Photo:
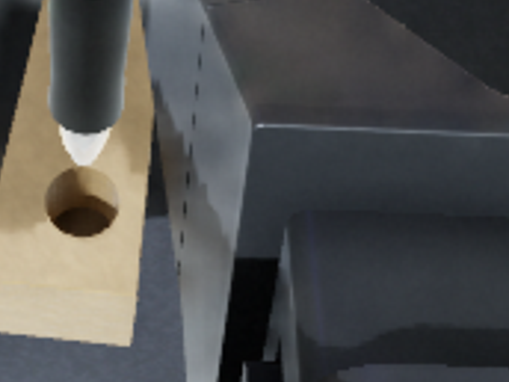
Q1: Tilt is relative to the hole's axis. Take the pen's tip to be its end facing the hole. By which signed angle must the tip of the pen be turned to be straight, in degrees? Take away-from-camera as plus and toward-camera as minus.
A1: +5°
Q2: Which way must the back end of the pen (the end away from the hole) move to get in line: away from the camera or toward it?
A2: Toward it
